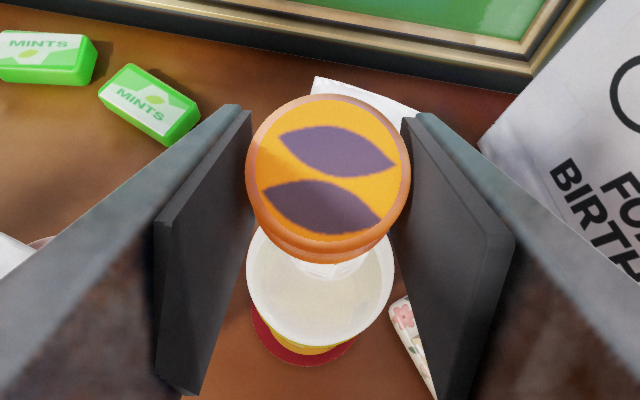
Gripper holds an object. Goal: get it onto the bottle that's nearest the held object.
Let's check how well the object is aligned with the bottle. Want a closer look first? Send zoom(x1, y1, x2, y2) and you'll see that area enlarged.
zoom(190, 100, 420, 330)
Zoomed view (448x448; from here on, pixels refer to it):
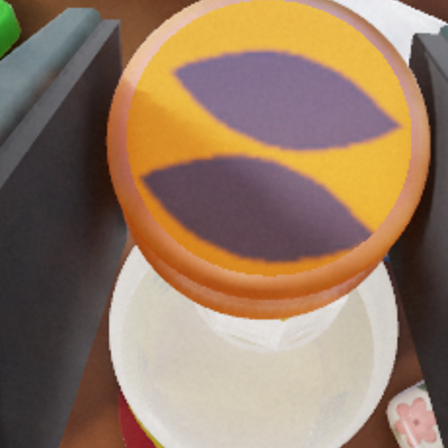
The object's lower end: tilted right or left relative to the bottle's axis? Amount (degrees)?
0 degrees
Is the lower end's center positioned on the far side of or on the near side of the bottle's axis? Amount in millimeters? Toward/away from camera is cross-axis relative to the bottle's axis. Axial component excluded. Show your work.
Lower end at (263, 177), bottle at (277, 240)
Gap along the axis ≈ 30.1 mm
Pushed straight on, it lands at (249, 249)
Its miss has a component of 15.1 px to the near side
Scale that way ≈ 6.03 px/mm
Offset = 15.1 / 6.03 = 2.5 mm
Answer: 2.5 mm to the near side
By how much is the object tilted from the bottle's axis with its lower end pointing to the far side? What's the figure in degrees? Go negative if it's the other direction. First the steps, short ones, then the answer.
Lower end at (263, 177)
10 mm back along its center line: (266, 157)
If it were straight, that would be at (270, 142)
The difference has a component of 14.9 px to the near side
At about 8.45 px/mm, that's 14.9 / 8.45 = 1.8 mm
Its top leans asin(1.8 / 10) = 10° that way, so its lower end points to the far side
Answer: 10
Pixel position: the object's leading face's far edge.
(295, 49)
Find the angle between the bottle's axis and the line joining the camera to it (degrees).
18
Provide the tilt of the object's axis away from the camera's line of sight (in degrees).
12
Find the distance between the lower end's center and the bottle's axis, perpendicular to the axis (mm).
4.7
